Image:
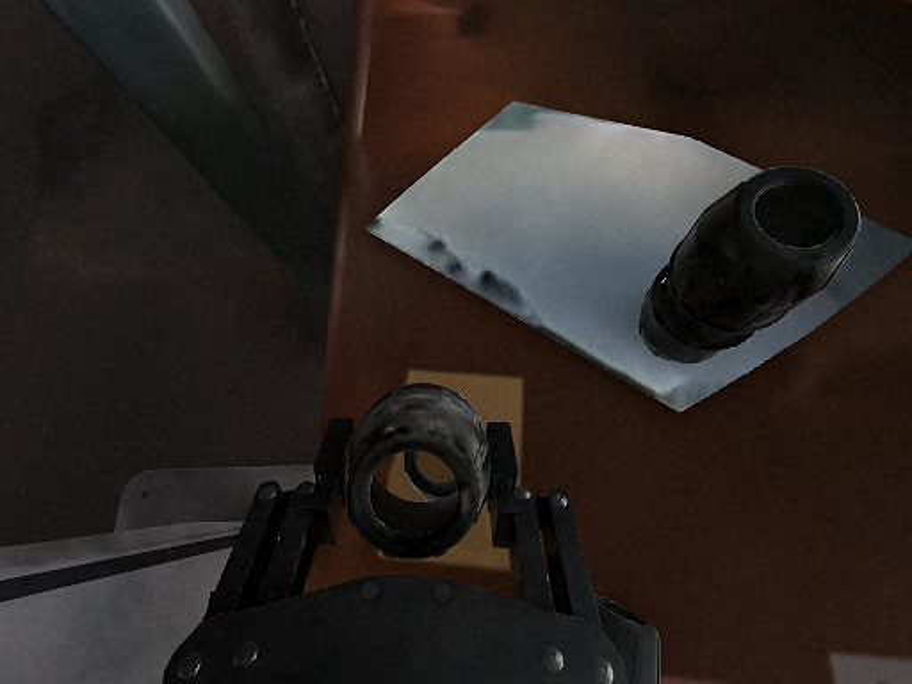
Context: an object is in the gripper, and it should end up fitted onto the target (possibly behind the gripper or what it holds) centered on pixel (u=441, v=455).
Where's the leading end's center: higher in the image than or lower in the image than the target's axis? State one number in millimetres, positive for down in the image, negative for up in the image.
-1

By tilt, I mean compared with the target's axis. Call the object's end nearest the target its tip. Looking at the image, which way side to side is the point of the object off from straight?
Left

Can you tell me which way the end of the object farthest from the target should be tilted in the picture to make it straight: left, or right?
Left

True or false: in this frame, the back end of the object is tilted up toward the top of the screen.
False

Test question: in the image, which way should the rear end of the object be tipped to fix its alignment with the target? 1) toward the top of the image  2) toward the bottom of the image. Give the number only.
1

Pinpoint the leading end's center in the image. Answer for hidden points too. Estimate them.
(422, 447)

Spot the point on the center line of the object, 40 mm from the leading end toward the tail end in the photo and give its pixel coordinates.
(414, 487)

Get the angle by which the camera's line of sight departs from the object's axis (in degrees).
16 deg

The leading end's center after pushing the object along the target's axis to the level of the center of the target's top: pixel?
(441, 453)

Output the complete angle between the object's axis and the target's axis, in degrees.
21 deg
